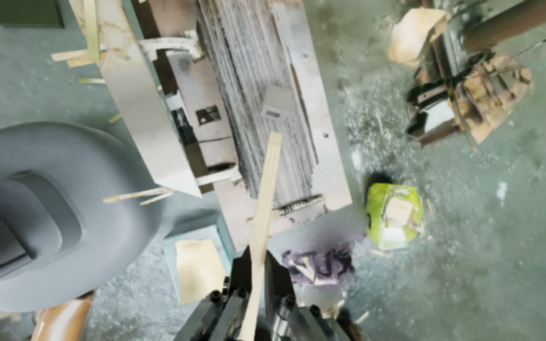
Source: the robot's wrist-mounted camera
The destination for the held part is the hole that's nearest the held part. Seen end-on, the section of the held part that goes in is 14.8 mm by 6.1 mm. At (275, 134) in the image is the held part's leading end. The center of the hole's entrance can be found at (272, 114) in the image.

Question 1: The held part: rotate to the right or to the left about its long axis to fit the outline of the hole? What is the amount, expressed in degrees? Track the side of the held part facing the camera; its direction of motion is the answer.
Can't tell exactly from this view: somewhere between 7° left and 29° right. I'd look again from closer, or from another side.
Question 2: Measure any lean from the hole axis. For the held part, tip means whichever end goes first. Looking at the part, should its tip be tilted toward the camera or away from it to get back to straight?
toward
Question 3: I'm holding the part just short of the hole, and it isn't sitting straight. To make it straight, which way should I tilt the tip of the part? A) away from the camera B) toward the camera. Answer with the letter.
B
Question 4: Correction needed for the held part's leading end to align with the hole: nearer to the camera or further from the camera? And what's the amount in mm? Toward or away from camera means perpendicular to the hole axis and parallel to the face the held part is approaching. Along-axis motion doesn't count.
Hard to tell from this view: somewhere between 9.0 mm further and 19.0 mm further. I'd look again from closer, or from another side.
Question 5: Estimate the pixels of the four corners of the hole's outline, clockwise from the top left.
(266, 110), (280, 114), (278, 118), (265, 114)
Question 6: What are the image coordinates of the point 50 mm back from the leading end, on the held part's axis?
(269, 169)
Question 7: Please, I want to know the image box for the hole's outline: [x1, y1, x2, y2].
[265, 110, 280, 118]
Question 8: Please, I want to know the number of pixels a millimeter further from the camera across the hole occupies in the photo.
0.4
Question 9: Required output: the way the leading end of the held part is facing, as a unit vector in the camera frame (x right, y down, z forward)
[0.13, -0.85, 0.51]
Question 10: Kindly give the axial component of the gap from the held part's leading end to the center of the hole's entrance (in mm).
35.5 mm
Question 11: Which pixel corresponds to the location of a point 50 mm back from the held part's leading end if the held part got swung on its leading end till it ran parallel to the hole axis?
(269, 173)
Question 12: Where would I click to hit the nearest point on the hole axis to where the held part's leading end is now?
(268, 138)
